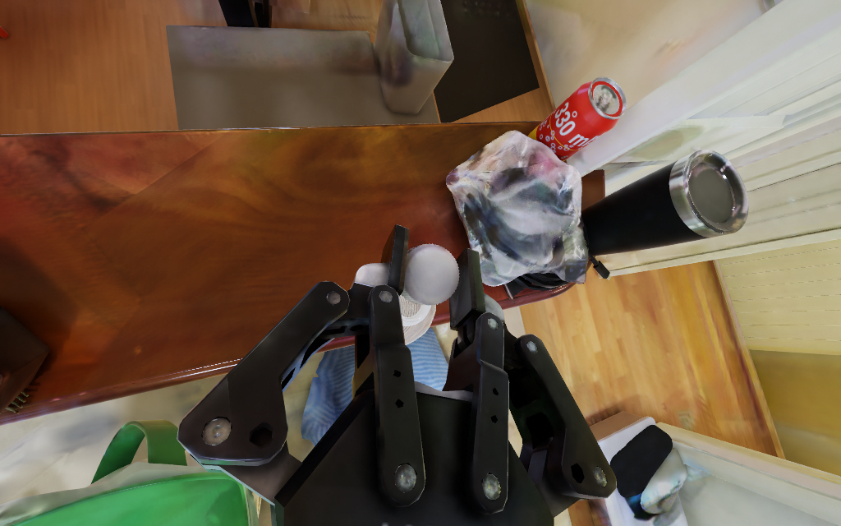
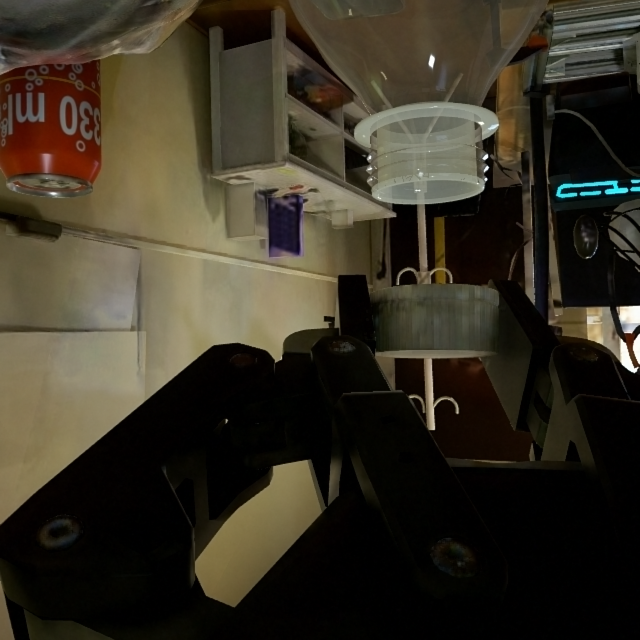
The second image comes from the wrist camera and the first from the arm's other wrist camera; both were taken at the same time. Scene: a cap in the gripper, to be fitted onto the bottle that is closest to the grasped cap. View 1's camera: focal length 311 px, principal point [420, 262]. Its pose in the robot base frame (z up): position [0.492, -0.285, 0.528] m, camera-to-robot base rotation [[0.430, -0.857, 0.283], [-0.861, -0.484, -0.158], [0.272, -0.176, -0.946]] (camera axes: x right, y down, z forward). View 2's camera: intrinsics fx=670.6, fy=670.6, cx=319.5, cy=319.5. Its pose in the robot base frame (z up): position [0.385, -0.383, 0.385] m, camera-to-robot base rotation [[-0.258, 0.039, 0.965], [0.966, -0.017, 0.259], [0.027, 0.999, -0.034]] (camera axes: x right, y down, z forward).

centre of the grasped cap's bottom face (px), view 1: [422, 275]
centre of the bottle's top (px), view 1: [411, 298]
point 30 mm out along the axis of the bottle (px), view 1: [427, 294]
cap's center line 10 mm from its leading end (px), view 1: [428, 274]
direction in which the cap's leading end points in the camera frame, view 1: [-0.29, 0.08, 0.95]
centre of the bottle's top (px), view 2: [427, 193]
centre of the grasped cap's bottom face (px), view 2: [432, 294]
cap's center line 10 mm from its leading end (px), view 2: [433, 335]
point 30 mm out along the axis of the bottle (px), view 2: [431, 326]
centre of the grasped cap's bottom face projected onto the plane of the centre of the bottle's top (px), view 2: [429, 202]
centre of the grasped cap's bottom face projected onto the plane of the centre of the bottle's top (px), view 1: [411, 280]

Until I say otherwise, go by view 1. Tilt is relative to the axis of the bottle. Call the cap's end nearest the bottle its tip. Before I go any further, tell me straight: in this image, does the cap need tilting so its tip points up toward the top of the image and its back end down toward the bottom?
No

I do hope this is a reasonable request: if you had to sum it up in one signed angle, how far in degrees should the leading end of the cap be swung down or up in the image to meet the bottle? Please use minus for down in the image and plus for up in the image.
-5°

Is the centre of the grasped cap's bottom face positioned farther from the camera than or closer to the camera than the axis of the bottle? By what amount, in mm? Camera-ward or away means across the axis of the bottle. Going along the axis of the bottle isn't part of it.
farther, 3.8 mm

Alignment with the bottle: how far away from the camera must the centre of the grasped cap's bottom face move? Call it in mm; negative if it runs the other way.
-3.8

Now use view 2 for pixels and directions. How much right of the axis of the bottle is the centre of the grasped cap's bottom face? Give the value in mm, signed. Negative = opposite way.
0.5

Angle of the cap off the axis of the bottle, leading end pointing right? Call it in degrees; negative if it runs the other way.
1
